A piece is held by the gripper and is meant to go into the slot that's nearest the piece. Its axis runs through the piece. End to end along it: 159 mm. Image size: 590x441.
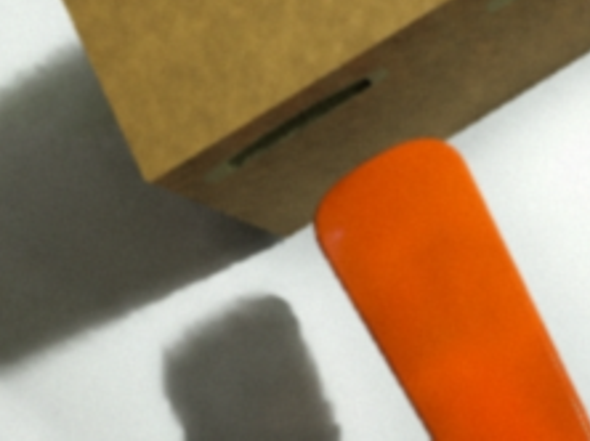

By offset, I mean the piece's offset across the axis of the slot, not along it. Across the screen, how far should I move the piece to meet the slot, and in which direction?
7 mm to the left

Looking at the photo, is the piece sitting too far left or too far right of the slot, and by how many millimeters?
Too far right, 7 mm

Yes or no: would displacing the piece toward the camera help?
Yes

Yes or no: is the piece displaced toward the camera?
No
